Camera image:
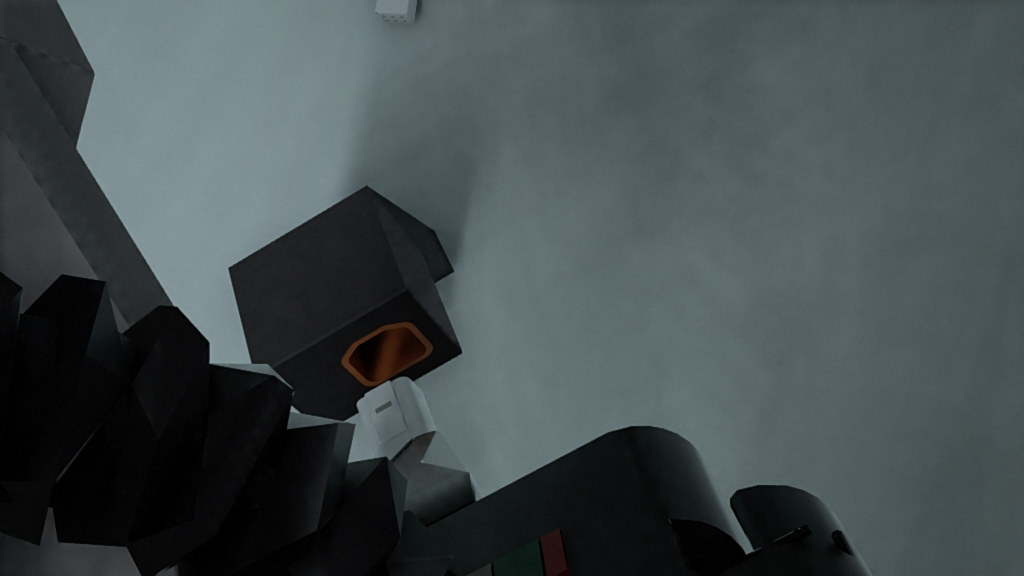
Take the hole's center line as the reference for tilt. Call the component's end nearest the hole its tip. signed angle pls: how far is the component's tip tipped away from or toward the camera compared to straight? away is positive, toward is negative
-3.1°
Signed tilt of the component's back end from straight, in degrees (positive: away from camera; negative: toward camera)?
+3.1°
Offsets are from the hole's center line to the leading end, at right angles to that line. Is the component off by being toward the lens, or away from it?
Away from the lens, 1.7 mm.
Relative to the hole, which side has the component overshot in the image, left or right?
Left
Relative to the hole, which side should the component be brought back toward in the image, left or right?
Right
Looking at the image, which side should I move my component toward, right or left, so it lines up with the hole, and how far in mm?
Right, 2.1 mm
